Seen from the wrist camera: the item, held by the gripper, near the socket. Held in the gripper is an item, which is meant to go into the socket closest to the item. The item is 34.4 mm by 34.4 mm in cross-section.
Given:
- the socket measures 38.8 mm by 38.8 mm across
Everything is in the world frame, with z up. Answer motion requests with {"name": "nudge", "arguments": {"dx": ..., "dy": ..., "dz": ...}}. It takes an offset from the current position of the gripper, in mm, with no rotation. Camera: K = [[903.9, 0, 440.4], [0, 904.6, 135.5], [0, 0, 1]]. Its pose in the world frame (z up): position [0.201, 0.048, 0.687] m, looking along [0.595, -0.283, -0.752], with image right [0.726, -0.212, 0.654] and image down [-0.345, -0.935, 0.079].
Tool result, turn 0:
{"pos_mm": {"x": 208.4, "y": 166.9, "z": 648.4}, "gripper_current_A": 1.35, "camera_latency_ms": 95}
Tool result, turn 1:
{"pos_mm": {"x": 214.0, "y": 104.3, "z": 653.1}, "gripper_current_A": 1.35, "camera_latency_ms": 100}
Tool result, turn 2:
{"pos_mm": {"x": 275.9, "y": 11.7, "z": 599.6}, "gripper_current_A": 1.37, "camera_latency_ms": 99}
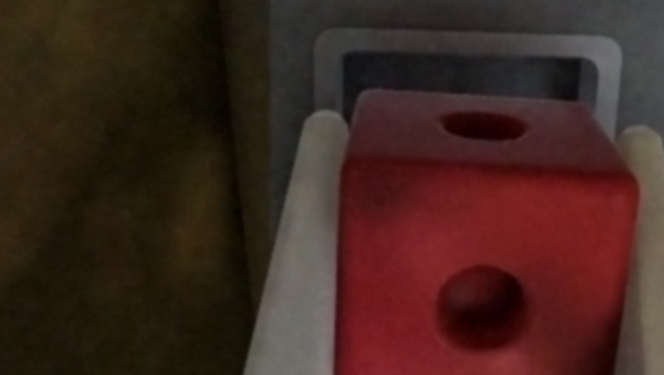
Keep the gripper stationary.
{"name": "nudge", "arguments": {"dx": 0.0, "dy": 0.0, "dz": 0.0}}
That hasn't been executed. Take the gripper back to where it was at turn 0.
{"name": "nudge", "arguments": {"dx": -67.5, "dy": 155.2, "dz": 48.8}}
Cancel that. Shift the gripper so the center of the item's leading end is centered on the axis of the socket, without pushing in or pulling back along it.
{"name": "nudge", "arguments": {"dx": 0.3, "dy": 3.1, "dz": 0.2}}
